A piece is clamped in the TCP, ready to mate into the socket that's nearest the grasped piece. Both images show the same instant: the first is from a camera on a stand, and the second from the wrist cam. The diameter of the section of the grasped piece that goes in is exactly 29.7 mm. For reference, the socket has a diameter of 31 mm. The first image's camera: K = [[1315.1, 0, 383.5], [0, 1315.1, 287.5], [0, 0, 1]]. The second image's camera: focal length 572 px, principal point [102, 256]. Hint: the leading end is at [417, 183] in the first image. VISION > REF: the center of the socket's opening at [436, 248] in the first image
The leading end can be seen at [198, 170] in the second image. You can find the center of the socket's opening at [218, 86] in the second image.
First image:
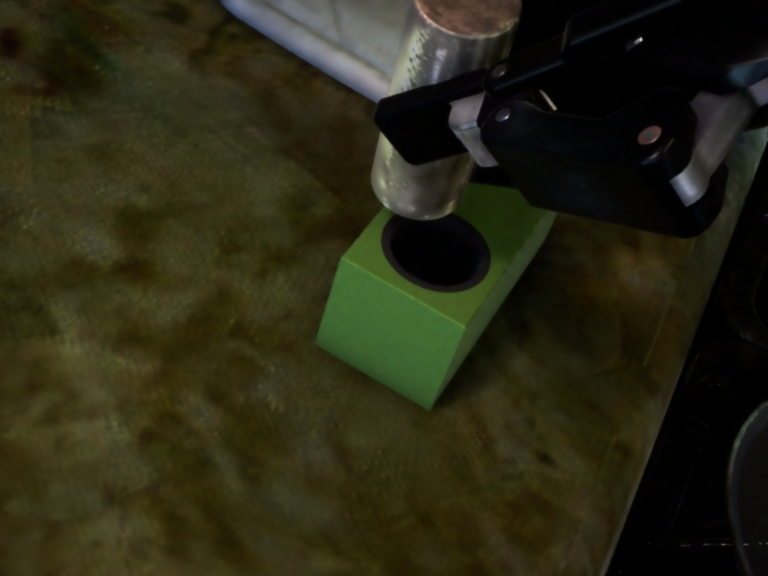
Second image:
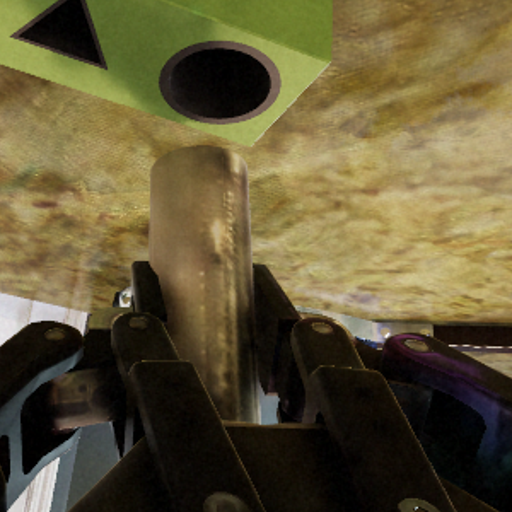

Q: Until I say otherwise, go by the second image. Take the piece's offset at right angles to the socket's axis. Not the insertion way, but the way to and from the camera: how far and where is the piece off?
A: 12.4 mm too far from the camera
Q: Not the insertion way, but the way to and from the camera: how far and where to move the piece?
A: 12.4 mm closer to the camera
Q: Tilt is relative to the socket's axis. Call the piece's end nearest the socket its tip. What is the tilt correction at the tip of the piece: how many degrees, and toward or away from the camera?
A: 4° away from the camera
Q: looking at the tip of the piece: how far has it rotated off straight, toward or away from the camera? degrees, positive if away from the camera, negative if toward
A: -4°
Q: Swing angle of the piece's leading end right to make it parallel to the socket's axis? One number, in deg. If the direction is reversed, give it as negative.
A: 7
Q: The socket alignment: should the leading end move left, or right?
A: Right
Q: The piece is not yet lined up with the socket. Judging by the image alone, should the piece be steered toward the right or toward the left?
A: Toward the right
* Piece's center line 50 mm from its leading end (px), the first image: [447, 72]
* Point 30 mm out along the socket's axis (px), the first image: [461, 184]
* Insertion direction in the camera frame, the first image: [-0.22, 0.64, 0.74]
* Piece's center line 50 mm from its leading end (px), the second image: [201, 326]
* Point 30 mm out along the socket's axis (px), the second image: [209, 167]
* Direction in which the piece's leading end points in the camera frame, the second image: [0.04, -0.93, 0.37]
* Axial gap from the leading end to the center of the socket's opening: 23.0 mm
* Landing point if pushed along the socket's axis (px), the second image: [205, 111]
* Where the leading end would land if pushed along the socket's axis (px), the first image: [400, 232]
